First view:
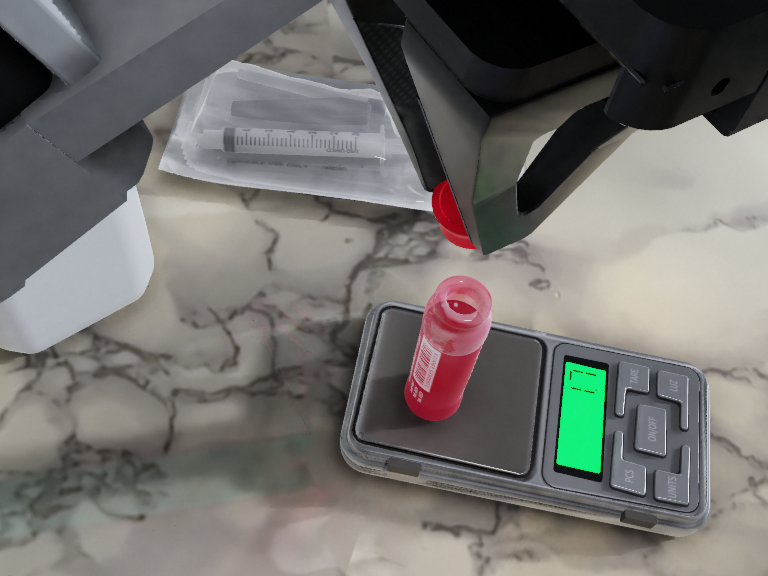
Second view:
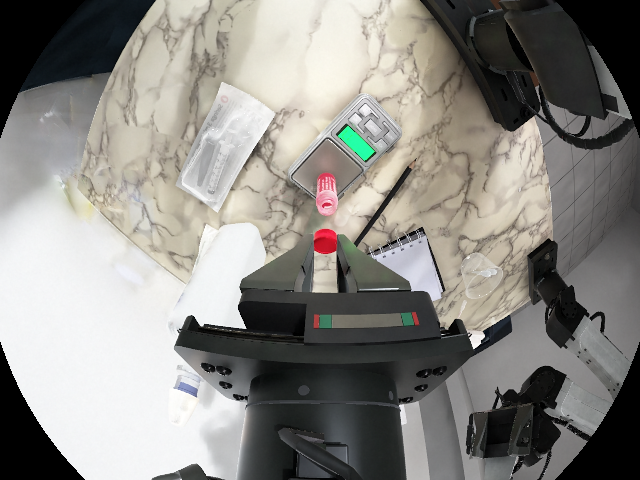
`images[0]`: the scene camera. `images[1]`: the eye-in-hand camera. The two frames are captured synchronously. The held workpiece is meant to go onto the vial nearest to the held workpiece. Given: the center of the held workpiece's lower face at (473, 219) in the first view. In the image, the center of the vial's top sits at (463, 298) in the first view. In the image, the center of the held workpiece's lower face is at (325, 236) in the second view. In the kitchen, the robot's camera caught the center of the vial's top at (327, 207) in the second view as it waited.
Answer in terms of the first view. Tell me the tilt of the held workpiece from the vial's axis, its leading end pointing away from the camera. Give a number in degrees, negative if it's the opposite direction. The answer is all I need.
10

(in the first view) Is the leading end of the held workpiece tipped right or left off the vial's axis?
Right

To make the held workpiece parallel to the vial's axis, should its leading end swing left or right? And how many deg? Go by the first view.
9 deg left

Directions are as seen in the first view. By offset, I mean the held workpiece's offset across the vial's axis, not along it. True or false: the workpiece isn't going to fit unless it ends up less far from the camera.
False
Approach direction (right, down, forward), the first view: [-0.09, 0.53, 0.84]
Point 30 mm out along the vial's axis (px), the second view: (327, 227)
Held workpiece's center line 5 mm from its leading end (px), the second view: (325, 241)
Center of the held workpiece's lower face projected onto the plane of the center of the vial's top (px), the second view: (325, 211)
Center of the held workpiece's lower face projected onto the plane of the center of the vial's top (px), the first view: (449, 298)
